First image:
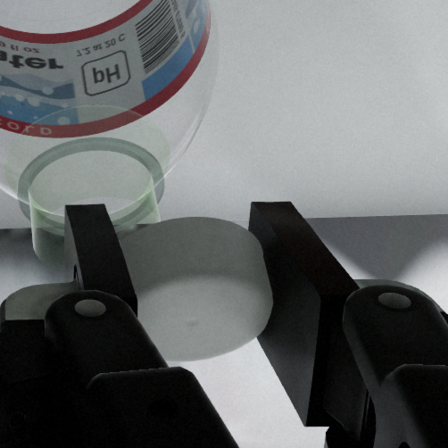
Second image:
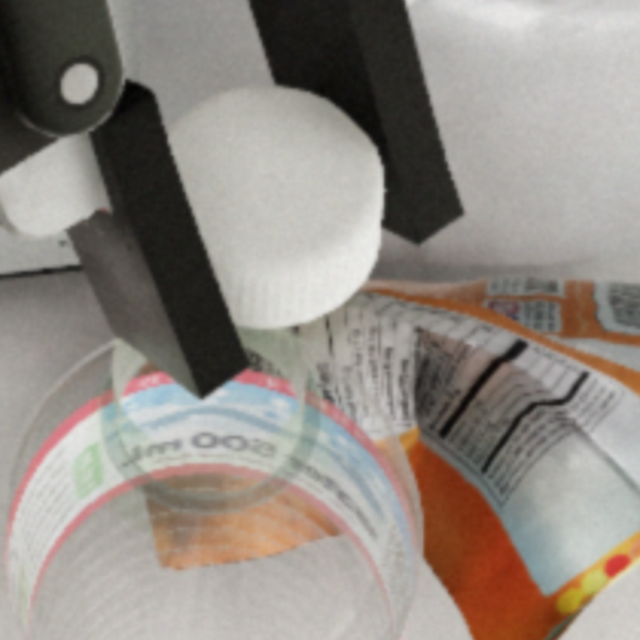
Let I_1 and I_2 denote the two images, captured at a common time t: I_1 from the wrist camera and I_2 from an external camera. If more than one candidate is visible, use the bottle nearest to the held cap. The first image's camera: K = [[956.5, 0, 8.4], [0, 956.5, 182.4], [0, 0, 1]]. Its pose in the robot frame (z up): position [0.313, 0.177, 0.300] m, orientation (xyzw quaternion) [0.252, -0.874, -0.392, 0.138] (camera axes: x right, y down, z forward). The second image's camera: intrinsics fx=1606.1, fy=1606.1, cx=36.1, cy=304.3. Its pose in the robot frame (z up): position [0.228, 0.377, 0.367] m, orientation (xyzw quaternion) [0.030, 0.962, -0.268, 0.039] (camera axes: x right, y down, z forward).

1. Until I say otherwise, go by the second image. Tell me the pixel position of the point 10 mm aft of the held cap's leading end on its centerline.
(264, 180)

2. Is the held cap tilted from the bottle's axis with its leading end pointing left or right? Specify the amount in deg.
0.7° right

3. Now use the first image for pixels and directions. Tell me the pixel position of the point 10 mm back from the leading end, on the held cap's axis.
(191, 316)

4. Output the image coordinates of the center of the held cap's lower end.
(181, 267)

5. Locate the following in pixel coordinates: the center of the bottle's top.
(91, 193)

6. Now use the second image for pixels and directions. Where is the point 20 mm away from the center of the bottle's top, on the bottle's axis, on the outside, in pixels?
(209, 330)

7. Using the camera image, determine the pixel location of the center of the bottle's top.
(208, 408)

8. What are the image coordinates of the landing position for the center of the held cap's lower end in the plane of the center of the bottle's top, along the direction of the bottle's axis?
(258, 322)

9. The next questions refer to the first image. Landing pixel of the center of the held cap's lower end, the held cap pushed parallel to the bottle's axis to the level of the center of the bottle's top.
(162, 170)

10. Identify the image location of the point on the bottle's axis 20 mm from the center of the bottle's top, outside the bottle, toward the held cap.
(102, 279)

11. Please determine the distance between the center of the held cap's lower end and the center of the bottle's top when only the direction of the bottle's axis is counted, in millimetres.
22.4

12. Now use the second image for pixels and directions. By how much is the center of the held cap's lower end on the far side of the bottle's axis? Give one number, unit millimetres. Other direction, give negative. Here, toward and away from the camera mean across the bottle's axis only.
13.0

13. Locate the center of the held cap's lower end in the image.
(263, 228)

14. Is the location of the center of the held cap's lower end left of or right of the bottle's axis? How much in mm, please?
6.0 mm right

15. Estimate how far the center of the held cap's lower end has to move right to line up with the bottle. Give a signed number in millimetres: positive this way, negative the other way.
-6.0

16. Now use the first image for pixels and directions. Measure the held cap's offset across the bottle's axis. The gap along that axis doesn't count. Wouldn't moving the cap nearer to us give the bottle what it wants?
No
